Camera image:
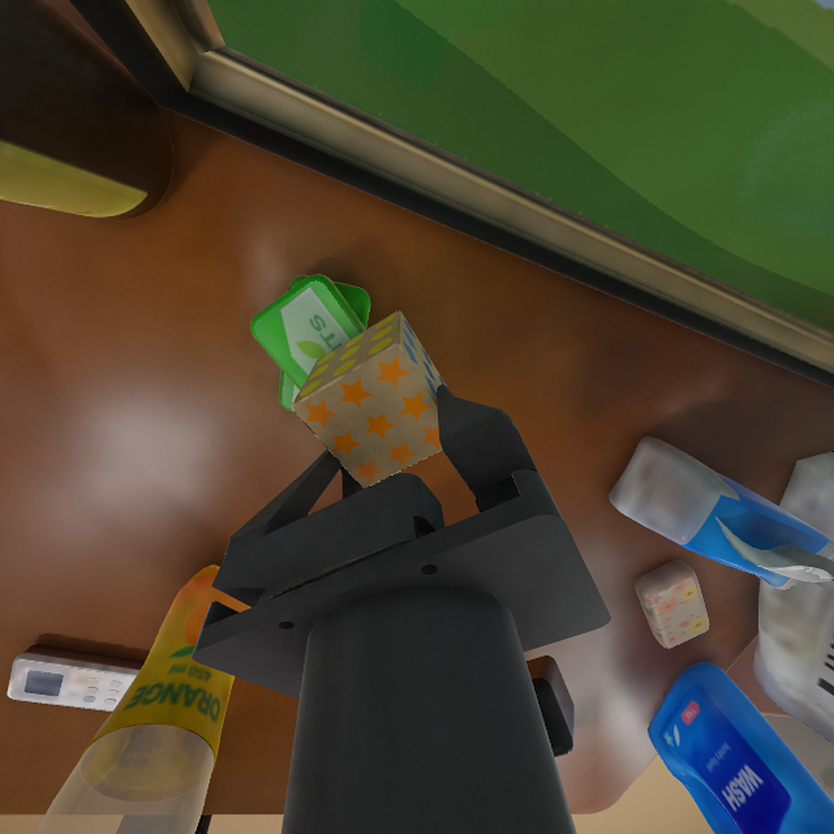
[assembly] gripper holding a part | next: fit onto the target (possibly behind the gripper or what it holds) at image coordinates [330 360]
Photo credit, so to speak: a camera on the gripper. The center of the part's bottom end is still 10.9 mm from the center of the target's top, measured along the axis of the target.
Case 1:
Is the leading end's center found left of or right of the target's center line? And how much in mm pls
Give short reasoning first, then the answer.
Leading end at (384,375), target at (330,360)
Gap along the axis ≈ 10.9 mm
Pushed straight on, it lands at (383,370)
Its miss has a component of 52.8 px right
Scale that way ≈ 1.73 px/mm
Offset = 52.8 / 1.73 = 30.5 mm
=> right, 30.5 mm

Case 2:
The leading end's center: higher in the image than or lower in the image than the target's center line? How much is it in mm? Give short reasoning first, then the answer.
Leading end at (384,375), target at (330,360)
Gap along the axis ≈ 10.9 mm
Pushed straight on, it lands at (383,370)
Its miss has a component of 11.7 px down in the image
Scale that way ≈ 1.68 px/mm
Offset = 11.7 / 1.68 = 7.0 mm
=> lower, 7.0 mm

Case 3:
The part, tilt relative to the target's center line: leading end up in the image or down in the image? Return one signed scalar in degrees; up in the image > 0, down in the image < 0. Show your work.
Leading end at (384,375)
50 mm back along its center line: (379,420)
If it were straight, that would be at (390,406)
The difference has a component of 14.2 px down in the image
At about 2.1 px/mm, that's 14.2 / 2.1 = 6.8 mm
Its tail end leans asin(6.8 / 50) = 8° that way, so its leading end points up in the image
=> 8
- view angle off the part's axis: 24°
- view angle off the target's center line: 14°
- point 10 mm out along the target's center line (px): (328,364)
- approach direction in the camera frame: [-0.14, -0.37, 0.92]
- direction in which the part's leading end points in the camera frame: [-0.03, -0.50, 0.87]
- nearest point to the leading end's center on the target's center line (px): (328,365)
